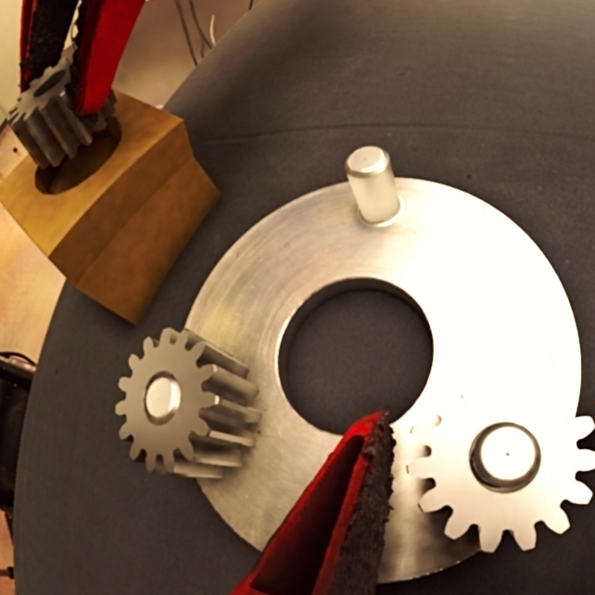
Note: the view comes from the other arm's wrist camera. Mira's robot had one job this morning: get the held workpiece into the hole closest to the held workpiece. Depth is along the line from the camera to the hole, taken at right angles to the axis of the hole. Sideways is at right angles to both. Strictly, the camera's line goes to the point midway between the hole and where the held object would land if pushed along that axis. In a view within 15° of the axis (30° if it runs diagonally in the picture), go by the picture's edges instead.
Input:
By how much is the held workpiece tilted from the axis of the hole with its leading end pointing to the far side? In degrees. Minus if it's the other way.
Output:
-3

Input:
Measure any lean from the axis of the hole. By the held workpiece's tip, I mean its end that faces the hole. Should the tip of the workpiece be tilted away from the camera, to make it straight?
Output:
Yes

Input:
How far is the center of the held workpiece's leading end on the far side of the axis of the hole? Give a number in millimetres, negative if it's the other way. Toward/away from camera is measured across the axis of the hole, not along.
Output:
8

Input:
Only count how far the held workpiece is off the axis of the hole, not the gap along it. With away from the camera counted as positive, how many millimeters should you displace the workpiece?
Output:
-8 mm

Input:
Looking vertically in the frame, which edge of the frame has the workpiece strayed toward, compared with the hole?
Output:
The top edge

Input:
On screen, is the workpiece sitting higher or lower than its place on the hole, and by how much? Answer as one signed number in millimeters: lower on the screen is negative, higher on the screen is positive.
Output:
+3 mm

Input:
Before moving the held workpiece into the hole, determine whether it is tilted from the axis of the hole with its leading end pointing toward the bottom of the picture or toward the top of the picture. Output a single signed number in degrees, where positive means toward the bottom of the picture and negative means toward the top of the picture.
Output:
-5
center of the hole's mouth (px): (76, 151)
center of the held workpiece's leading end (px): (75, 129)
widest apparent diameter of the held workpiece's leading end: 103 px
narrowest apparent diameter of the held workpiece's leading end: 38 px
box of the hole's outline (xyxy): [34, 115, 122, 194]
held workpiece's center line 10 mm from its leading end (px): (64, 111)
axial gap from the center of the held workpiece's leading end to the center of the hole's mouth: 5 mm
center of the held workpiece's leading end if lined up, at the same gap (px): (72, 142)
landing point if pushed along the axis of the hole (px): (79, 138)
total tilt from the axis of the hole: 6°
